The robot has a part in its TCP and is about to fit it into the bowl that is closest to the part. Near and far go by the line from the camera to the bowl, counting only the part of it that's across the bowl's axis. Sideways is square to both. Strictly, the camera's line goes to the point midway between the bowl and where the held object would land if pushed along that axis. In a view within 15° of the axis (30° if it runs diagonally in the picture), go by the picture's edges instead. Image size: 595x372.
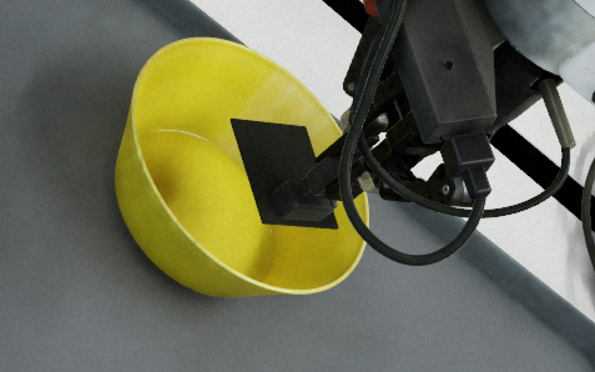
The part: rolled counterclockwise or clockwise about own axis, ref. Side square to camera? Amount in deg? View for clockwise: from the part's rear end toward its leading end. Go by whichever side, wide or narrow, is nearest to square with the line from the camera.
31° clockwise
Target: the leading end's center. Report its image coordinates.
x=283, y=174
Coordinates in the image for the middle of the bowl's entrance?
x=253, y=161
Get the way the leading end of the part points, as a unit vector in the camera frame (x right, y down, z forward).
[-0.59, 0.50, 0.63]
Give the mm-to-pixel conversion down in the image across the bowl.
1.7
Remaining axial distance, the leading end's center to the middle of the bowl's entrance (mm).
9 mm
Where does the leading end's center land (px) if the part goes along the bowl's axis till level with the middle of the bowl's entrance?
x=274, y=182
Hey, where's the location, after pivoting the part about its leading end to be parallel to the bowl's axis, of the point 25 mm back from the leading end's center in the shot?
x=308, y=154
